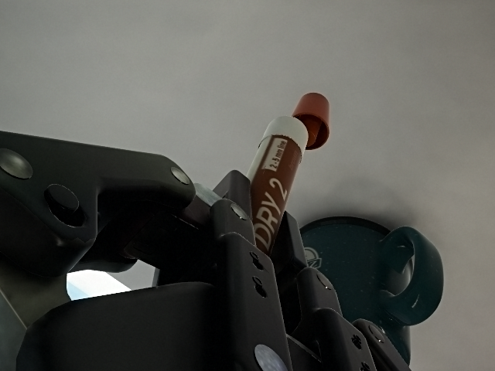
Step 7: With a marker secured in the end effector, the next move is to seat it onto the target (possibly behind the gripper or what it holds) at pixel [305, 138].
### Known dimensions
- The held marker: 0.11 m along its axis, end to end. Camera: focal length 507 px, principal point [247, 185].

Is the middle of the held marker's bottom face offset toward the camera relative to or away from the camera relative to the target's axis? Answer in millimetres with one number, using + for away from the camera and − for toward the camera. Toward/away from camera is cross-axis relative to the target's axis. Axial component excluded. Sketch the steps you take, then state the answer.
Leading end at [287, 133], target at [305, 138]
Gap along the axis ≈ 4.1 mm
Pushed straight on, it lands at [289, 128]
Its miss has a component of 5.2 px toward the camera
Scale that way ≈ 2.0 px/mm
Offset = 5.2 / 2.0 = 2.6 mm
Final answer: -2.6
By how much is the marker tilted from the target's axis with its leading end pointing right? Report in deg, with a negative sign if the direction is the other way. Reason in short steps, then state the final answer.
Leading end at [287, 133]
50 mm back along its center line: [261, 204]
If it were straight, that would be at [264, 209]
The difference has a component of 4.6 px left
At about 2.94 px/mm, that's 4.6 / 2.94 = 1.6 mm
Its back end leans asin(1.6 / 50) = 2° that way, so its leading end points right
Final answer: 2
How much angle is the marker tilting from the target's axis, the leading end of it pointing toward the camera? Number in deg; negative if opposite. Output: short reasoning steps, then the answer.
If it were straight, the marker would be seen about 33° from end-on
It's seen about 30° from end-on
Its back end leans 33 - 30 = 3° toward the camera, so its leading end points away from the camera
Final answer: -3
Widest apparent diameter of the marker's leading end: 42 px
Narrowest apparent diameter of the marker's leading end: 37 px
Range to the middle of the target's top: 21.8 cm
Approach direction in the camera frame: [0.22, -0.60, 0.77]
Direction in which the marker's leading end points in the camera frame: [0.24, -0.56, 0.79]
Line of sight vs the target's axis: 33°
